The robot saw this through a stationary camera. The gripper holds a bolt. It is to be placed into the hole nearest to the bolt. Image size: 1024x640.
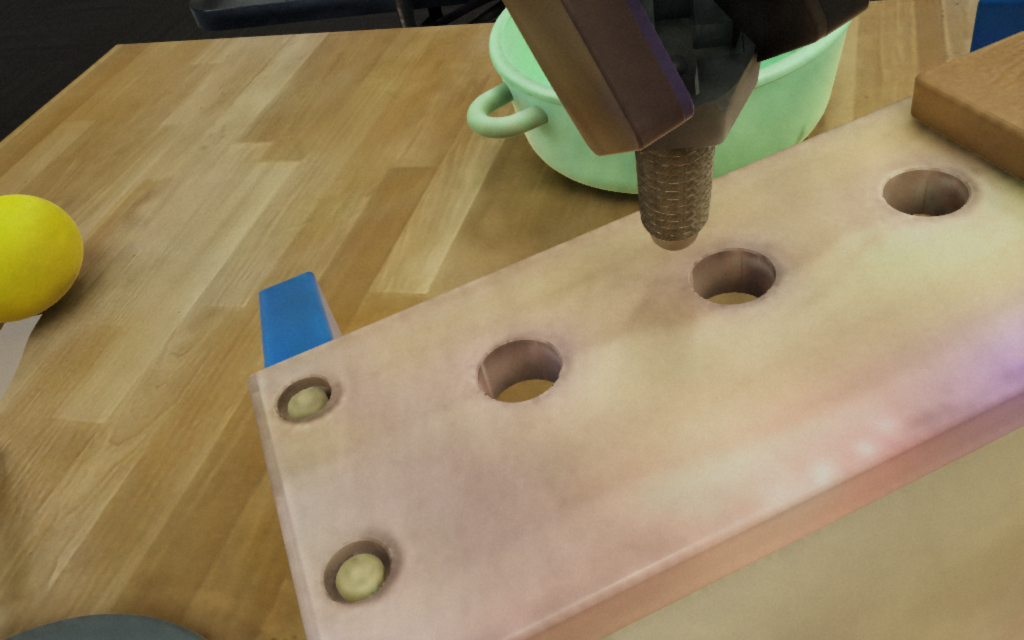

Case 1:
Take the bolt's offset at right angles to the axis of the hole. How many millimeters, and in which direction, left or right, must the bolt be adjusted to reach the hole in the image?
9.2 mm, right

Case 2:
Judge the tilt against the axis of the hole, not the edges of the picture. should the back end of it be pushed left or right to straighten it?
left

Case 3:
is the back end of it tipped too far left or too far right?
right

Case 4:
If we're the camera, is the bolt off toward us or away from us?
away from us

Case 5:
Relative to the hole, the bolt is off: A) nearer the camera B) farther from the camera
B

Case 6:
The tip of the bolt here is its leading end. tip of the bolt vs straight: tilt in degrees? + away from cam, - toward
+26.1°

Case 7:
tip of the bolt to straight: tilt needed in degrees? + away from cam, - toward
-26.1°

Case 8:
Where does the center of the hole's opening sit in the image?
x=731, y=275

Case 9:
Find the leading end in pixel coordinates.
x=674, y=230

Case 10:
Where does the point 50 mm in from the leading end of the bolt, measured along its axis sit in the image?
x=674, y=49

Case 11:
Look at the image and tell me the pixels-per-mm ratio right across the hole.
5.9

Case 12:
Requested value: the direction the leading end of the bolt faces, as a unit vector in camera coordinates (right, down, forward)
[0.17, 0.34, 0.93]

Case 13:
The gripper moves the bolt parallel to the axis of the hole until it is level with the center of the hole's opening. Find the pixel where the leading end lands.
x=677, y=264
